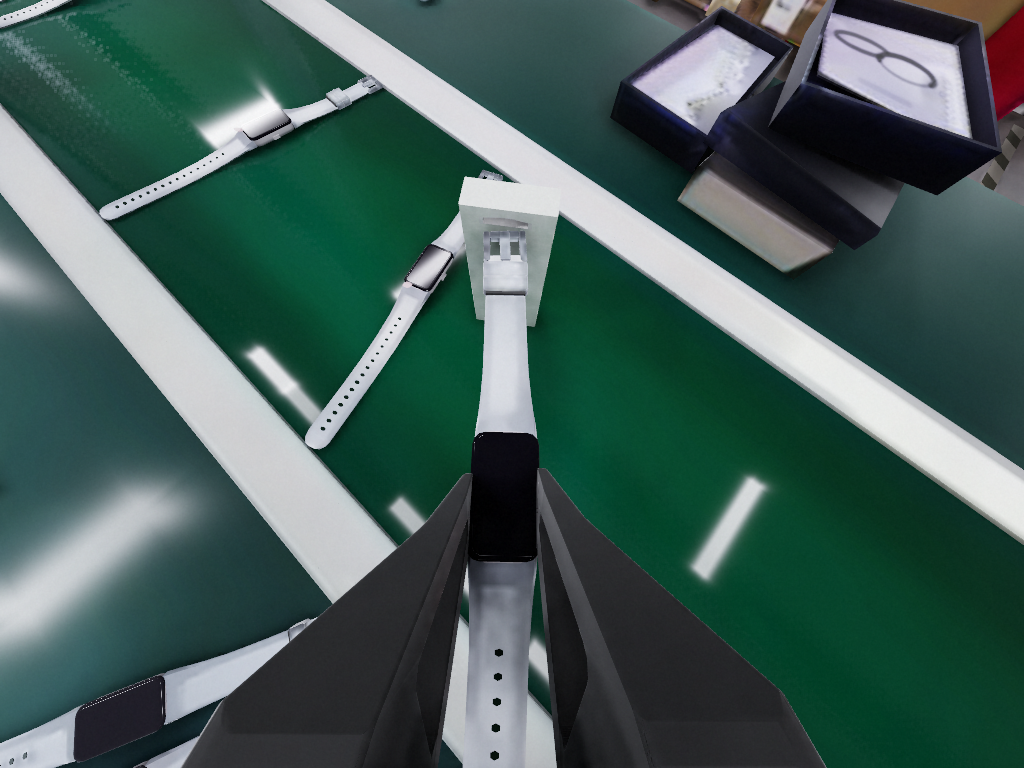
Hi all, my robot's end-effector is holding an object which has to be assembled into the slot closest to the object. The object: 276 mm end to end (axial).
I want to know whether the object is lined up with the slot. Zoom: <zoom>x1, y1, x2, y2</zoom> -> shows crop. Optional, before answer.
<zoom>410, 190, 600, 380</zoom>
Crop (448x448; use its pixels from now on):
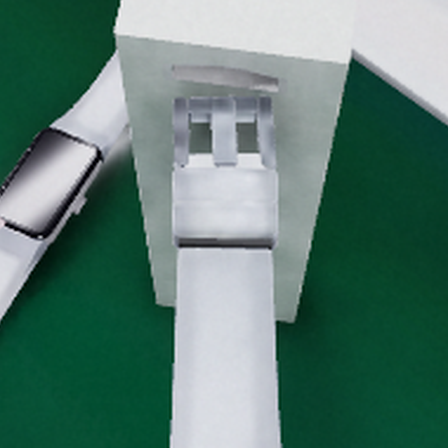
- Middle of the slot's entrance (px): (224,76)
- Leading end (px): (223,97)
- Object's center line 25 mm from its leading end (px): (222,198)
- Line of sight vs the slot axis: 45.2 degrees
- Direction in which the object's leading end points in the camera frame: [0.00, -0.95, 0.32]
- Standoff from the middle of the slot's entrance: 2 mm
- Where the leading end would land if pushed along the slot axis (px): (224,90)
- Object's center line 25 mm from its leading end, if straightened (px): (206,198)
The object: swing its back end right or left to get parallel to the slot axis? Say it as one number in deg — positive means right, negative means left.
-7.0
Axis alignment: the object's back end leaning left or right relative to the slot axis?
Right
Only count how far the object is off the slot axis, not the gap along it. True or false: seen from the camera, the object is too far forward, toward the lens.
False
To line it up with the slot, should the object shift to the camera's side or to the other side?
the camera's side
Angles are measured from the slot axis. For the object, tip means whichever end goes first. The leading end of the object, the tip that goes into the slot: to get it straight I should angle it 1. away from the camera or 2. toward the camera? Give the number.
2
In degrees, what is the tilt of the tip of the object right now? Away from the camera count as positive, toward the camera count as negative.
+1.7°
